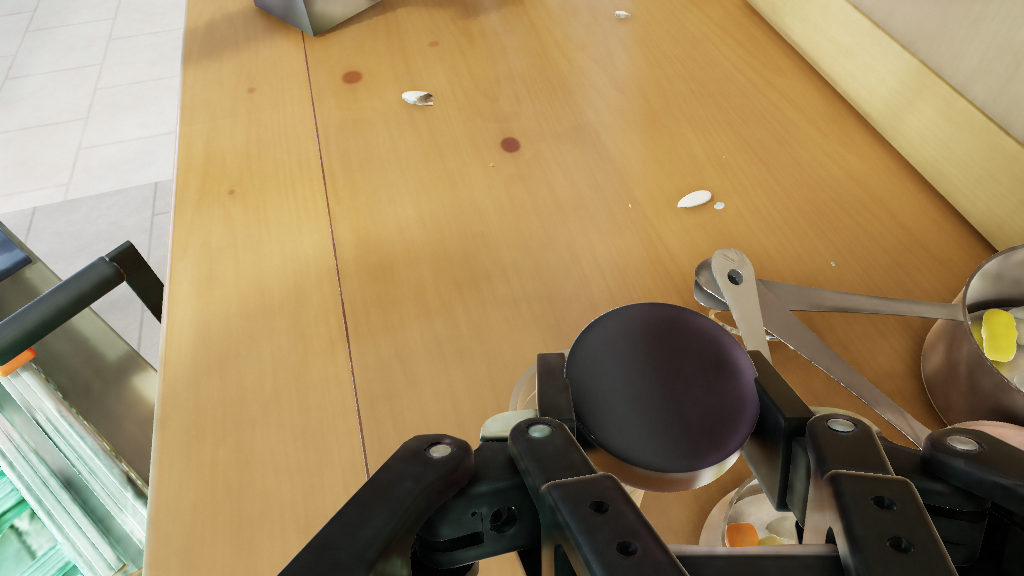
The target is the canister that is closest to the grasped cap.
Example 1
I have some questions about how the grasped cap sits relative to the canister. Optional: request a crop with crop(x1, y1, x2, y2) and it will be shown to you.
crop(460, 76, 960, 576)
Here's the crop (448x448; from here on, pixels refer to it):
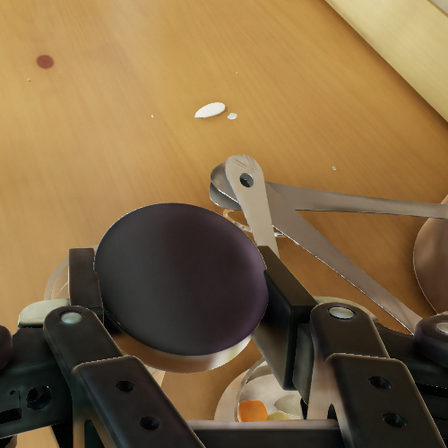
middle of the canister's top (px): (110, 299)
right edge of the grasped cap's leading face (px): (258, 311)
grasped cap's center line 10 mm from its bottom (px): (179, 274)
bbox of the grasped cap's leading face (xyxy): [91, 225, 258, 374]
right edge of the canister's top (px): (177, 314)
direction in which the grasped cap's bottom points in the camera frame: [0.04, 0.61, 0.79]
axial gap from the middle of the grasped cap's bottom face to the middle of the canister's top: 11 mm
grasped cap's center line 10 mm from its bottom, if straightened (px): (179, 274)
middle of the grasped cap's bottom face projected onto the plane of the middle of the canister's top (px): (168, 312)
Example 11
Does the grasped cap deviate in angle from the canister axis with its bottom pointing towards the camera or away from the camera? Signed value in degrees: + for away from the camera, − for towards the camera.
1
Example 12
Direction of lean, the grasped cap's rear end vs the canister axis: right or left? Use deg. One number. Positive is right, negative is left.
0
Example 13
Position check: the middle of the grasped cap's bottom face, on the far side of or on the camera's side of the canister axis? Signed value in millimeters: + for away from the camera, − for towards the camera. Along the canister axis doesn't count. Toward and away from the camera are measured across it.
0
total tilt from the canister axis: 1°
